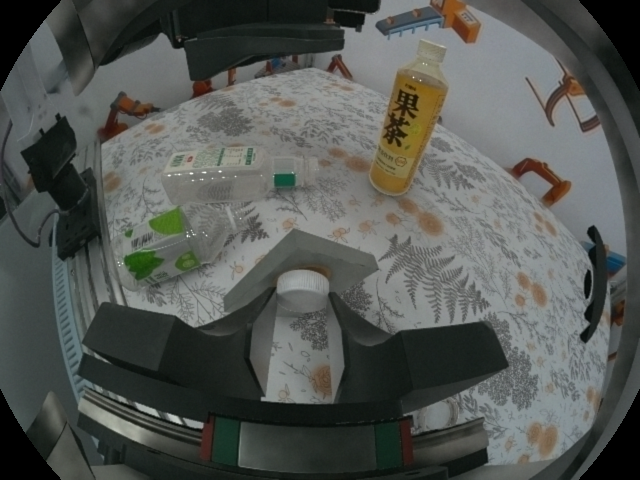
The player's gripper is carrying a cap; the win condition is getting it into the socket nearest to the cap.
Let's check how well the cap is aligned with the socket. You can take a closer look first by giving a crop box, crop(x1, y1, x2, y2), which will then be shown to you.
crop(260, 220, 360, 320)
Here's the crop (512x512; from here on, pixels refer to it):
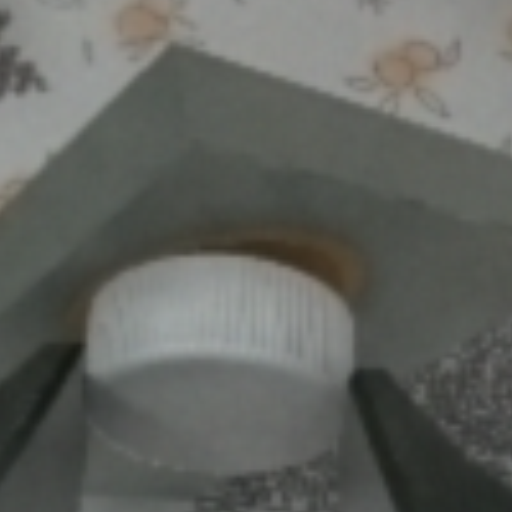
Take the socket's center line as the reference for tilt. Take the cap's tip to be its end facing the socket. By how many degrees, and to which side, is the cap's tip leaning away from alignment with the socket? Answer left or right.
13 degrees, right
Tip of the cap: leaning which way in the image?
Right
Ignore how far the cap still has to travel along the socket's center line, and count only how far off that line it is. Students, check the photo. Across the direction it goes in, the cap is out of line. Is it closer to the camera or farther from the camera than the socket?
Closer
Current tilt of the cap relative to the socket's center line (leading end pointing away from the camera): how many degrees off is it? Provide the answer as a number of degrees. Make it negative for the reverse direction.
+8
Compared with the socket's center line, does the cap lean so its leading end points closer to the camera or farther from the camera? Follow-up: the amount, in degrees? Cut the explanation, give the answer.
8 deg farther
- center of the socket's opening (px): (217, 306)
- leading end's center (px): (221, 328)
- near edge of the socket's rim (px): (205, 247)
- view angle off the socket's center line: 65 deg
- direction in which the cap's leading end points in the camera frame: [0.01, -0.75, 0.67]
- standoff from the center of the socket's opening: 4.5 mm
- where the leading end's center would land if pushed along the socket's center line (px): (214, 296)
